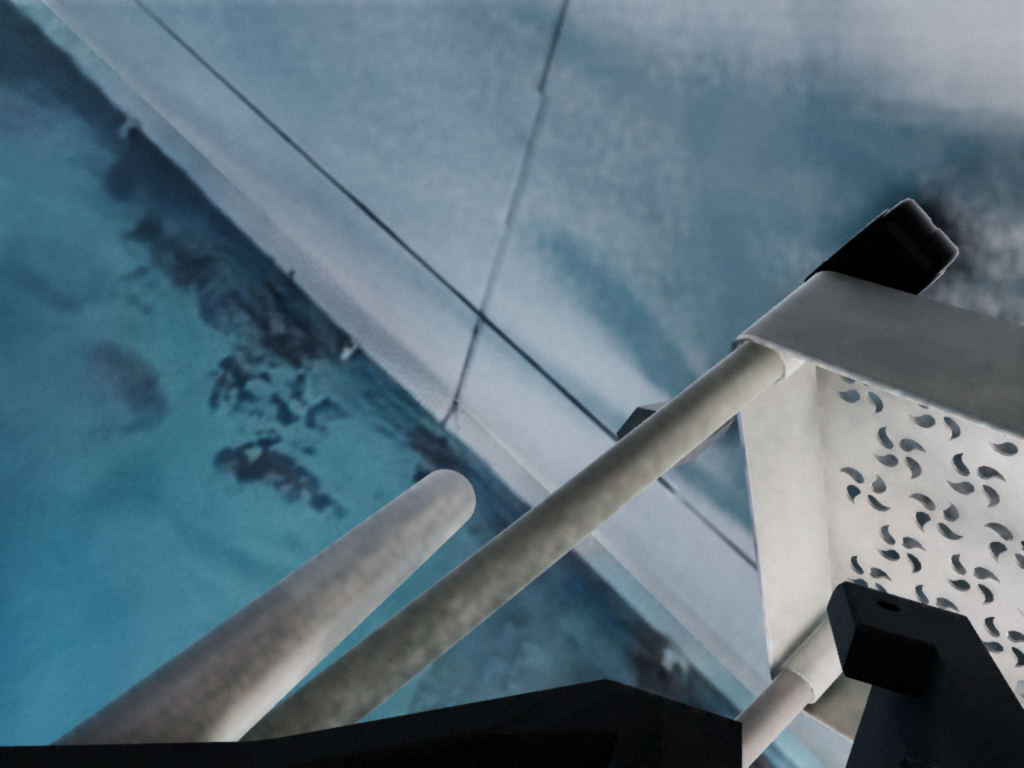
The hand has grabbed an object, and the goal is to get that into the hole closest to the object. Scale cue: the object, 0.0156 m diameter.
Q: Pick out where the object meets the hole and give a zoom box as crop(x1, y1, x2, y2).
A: crop(240, 258, 750, 768)
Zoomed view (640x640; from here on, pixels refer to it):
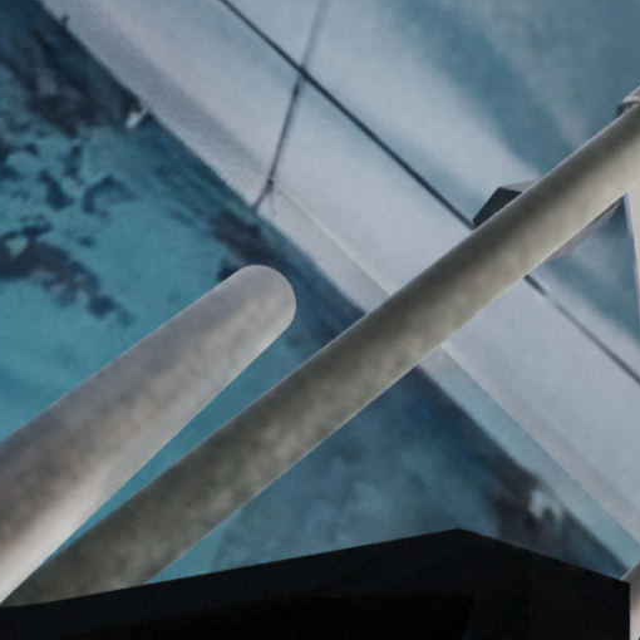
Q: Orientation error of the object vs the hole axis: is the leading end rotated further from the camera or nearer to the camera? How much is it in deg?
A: 9.9° further
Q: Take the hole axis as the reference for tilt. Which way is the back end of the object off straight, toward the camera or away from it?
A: Toward the camera, by 9.9°.
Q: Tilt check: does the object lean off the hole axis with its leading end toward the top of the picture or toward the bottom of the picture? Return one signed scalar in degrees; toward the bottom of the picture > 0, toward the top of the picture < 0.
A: -8.2
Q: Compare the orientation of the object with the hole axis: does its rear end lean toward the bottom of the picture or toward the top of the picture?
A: down
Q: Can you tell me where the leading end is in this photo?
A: (259, 301)
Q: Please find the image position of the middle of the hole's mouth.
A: (512, 228)
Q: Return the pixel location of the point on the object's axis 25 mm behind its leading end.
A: (222, 332)
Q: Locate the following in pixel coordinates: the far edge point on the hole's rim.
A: (488, 235)
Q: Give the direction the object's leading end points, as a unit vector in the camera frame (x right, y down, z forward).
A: [0.22, -0.13, 0.97]
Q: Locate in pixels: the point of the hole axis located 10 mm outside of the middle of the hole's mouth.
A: (502, 231)
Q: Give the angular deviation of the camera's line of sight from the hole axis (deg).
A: 18.6
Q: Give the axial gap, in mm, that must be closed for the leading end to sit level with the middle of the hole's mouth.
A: 168 mm
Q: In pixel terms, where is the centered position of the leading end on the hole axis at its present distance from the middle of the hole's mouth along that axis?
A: (260, 302)
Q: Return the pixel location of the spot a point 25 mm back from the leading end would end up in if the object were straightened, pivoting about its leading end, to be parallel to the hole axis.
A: (197, 320)
